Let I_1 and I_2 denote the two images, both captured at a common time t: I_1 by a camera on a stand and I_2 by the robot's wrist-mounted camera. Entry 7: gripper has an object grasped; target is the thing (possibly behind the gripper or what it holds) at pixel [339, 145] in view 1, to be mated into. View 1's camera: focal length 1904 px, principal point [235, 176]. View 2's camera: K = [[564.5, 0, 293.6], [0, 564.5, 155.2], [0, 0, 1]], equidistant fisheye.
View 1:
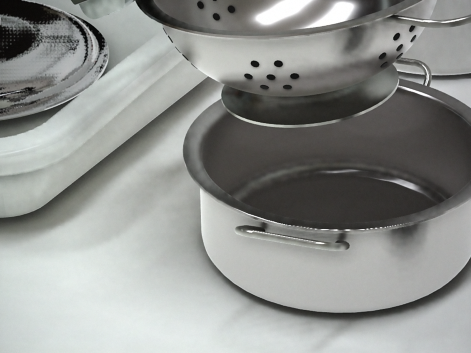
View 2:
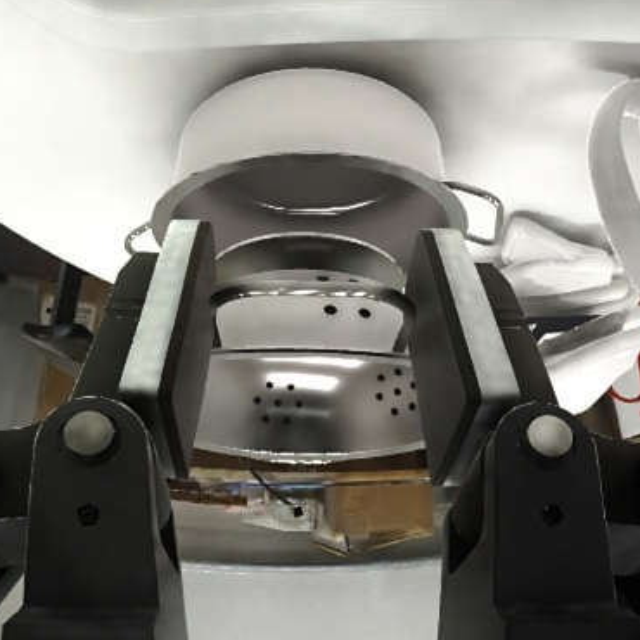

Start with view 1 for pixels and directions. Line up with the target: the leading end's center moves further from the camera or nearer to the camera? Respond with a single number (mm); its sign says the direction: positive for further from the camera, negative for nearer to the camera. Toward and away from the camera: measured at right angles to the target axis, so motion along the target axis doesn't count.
-4.2
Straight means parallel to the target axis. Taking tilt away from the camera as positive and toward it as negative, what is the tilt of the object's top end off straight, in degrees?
+3.4°
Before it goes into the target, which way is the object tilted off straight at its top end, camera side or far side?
Far side
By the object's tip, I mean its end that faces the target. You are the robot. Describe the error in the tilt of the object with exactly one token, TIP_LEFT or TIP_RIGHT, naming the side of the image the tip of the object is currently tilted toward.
TIP_RIGHT
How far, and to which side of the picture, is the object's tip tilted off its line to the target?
6.3° to the right
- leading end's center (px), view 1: [309, 87]
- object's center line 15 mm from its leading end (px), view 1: [304, 44]
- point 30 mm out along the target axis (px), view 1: [341, 62]
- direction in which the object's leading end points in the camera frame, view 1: [0.12, 0.88, 0.46]
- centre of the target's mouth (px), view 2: [309, 244]
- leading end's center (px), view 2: [304, 287]
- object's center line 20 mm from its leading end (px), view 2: [303, 351]
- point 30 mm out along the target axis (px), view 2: [308, 334]
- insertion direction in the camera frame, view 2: [0.02, -0.82, 0.57]
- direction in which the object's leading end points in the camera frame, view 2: [0.02, -0.74, 0.67]
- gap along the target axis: 18.7 mm
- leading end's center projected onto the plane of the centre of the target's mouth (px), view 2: [305, 229]
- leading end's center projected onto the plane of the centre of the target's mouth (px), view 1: [309, 138]
